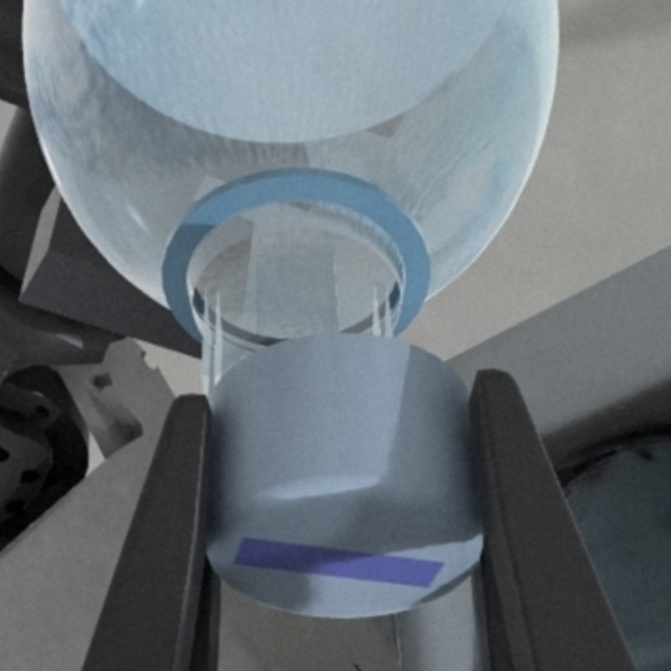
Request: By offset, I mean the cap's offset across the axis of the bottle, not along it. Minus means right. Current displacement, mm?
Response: -4 mm
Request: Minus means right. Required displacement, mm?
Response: 4 mm
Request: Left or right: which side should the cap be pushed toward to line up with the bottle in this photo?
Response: left
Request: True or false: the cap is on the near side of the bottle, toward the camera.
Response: False
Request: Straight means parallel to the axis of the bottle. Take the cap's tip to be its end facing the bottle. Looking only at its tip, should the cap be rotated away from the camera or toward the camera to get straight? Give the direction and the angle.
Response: Away from the camera, 5°
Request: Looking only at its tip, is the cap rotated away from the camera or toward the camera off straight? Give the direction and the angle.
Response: Toward the camera, 5°
